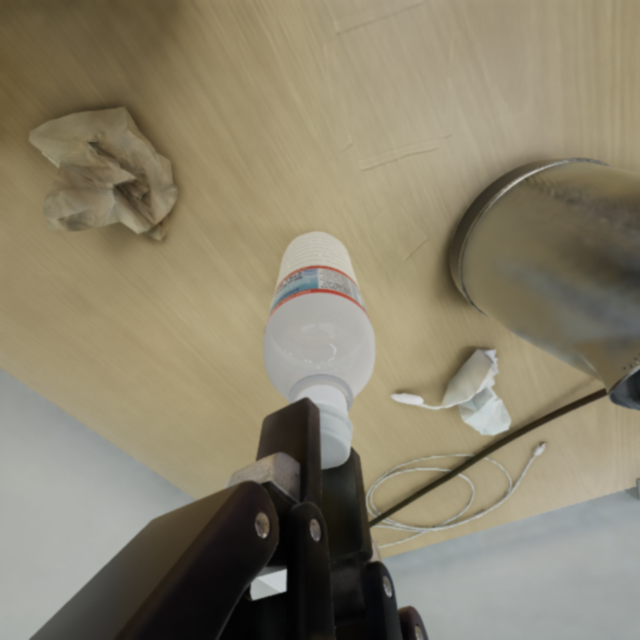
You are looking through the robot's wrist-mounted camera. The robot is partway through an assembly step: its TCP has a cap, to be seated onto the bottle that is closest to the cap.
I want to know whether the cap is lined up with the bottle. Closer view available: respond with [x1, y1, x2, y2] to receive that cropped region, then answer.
[240, 370, 370, 500]
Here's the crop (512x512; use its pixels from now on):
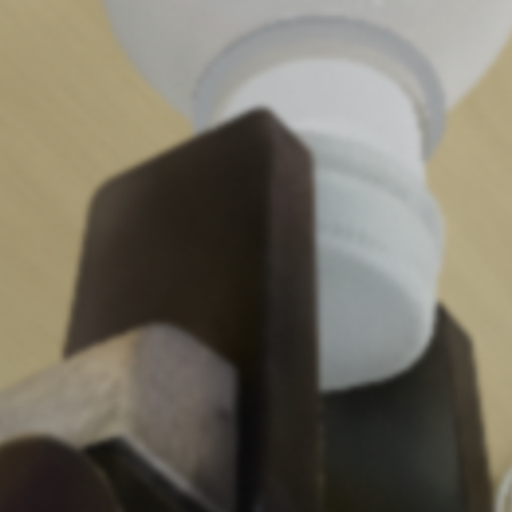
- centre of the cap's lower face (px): (308, 218)
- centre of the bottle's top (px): (322, 195)
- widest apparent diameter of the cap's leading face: 270 px
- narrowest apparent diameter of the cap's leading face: 165 px
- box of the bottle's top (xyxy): [217, 120, 425, 264]
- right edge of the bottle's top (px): (426, 191)
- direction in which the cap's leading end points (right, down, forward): [0.13, -0.57, 0.81]
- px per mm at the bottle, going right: 9.4
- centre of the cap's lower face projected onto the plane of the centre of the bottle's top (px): (307, 194)

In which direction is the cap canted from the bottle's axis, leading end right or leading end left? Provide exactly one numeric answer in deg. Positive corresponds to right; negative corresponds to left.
9

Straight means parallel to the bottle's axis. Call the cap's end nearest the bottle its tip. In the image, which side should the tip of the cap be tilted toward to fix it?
Left

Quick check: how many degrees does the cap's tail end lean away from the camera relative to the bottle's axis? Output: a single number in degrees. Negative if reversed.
4

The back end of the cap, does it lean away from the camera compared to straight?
Yes
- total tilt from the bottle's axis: 10 degrees
